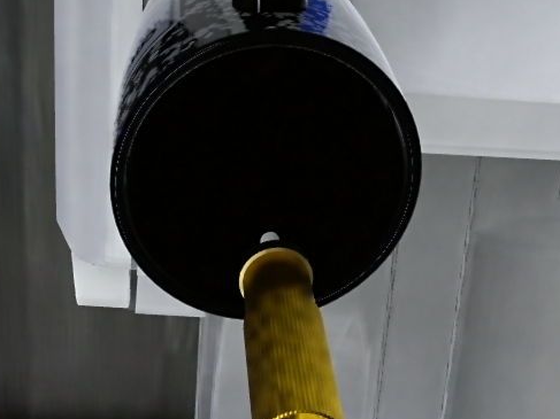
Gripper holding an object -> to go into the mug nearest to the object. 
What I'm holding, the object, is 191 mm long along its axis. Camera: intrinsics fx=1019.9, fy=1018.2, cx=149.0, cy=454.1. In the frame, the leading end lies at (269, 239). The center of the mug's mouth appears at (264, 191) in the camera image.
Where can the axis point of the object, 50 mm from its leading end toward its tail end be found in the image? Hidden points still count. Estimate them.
(283, 333)

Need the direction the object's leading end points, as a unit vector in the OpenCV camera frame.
[0.02, -0.63, 0.78]

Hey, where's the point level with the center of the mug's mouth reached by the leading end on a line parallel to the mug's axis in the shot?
(269, 236)

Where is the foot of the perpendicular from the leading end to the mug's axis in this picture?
(265, 194)

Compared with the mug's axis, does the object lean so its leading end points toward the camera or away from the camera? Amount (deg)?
away, 1°

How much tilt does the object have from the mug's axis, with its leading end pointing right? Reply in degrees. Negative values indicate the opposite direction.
0

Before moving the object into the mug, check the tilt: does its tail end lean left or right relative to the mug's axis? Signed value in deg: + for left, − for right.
0

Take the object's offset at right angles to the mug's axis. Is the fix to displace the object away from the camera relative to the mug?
No

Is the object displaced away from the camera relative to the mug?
Yes
